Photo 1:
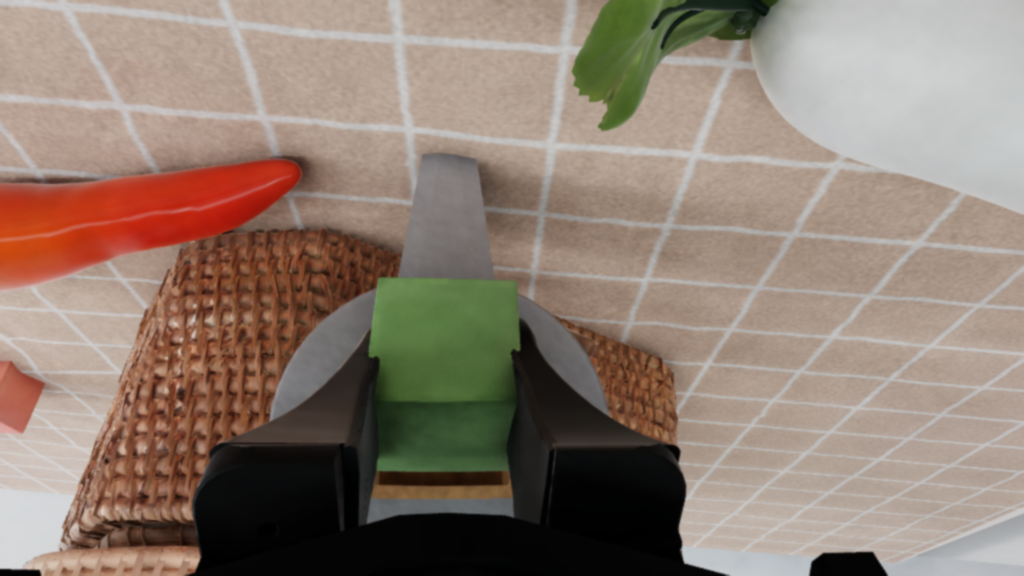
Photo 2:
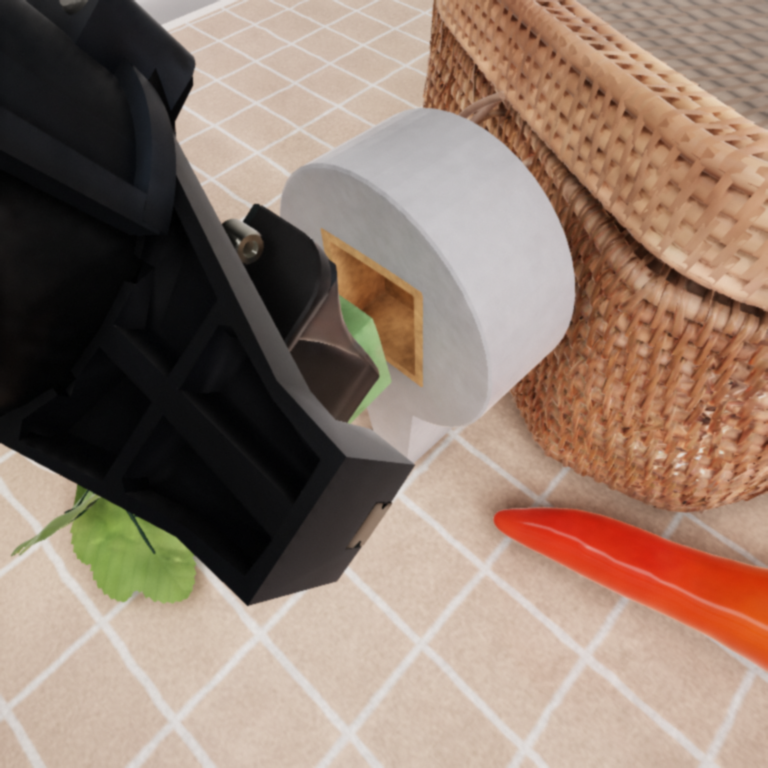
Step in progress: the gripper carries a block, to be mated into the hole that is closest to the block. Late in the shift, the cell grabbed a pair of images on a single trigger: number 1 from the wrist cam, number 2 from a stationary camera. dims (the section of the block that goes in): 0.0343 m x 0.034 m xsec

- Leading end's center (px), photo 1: (445, 413)
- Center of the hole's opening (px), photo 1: (443, 419)
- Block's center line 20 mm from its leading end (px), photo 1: (446, 370)
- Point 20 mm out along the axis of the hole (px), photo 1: (444, 391)
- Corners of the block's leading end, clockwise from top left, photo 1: (386, 358), (507, 360), (511, 473), (375, 472)
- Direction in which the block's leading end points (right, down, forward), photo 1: [-0.07, 0.64, 0.76]
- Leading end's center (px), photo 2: (346, 324)
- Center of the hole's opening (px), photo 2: (373, 310)
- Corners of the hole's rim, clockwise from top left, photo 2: (328, 239), (413, 295), (416, 377), (343, 322)
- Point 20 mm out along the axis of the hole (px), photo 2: (325, 346)
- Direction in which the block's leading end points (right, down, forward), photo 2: [0.68, -0.69, 0.25]
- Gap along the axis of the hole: 10.9 mm
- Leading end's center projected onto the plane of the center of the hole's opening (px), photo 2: (372, 305)
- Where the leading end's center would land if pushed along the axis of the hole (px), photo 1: (445, 427)
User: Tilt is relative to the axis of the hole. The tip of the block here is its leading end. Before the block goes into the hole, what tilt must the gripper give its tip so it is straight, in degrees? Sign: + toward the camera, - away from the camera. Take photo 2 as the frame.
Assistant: -7°
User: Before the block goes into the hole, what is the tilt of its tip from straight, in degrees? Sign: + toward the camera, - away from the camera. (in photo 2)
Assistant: +7°
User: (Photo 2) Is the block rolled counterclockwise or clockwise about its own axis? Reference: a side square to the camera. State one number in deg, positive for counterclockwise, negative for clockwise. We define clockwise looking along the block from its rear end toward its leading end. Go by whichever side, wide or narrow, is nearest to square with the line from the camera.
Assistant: 36
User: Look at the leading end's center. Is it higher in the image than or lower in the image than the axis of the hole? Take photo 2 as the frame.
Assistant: Higher
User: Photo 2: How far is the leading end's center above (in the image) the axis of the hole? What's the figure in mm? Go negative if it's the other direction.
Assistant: 1.7
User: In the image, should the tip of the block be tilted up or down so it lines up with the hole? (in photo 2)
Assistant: down
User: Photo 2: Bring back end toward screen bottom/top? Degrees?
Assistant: Toward screen top, 7°
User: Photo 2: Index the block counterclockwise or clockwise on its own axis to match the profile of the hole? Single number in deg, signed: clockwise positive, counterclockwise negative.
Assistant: 0
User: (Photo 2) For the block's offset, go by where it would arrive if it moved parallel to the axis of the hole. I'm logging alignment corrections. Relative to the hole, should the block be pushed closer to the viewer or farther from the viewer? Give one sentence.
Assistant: It should be pushed farther from the viewer.
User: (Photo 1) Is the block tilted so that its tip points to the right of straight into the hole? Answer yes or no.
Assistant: yes
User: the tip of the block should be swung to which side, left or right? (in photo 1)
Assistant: left
